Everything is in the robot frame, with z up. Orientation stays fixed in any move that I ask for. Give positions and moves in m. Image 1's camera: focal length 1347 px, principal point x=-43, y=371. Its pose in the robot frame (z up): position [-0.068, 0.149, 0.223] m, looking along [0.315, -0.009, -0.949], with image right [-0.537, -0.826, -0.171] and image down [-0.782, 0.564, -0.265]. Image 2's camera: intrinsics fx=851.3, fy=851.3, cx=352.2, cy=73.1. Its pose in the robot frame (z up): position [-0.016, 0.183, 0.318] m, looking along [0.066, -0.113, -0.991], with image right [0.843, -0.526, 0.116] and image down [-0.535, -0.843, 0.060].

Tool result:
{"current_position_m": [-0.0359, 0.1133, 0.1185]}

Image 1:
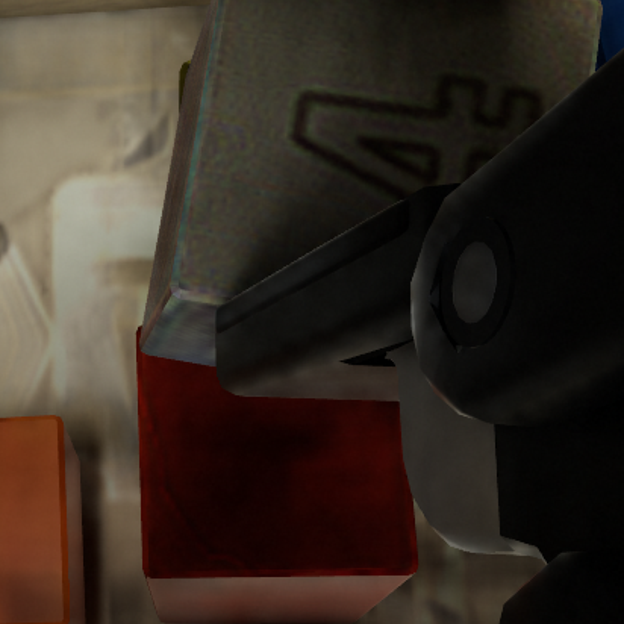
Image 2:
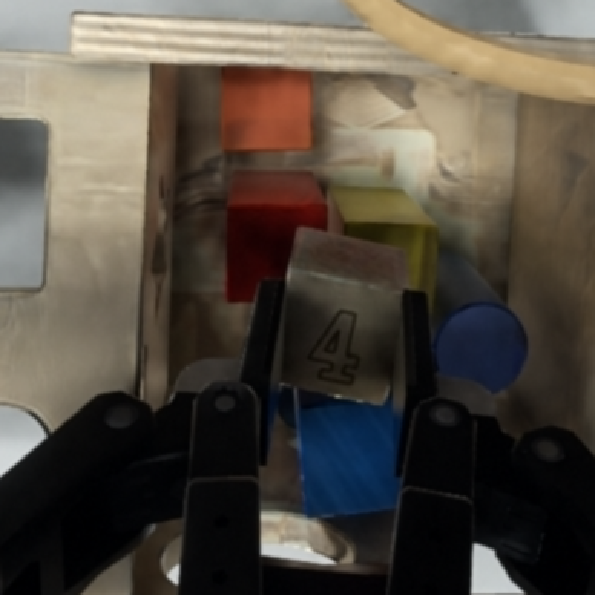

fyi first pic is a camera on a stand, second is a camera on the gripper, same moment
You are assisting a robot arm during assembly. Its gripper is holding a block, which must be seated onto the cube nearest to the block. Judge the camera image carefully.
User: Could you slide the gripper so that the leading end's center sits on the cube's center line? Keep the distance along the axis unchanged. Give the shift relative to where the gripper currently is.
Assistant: [-0.0115, 0.0120, 0.0000]
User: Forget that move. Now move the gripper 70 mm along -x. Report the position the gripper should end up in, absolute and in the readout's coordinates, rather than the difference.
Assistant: [-0.1059, 0.1133, 0.1185]
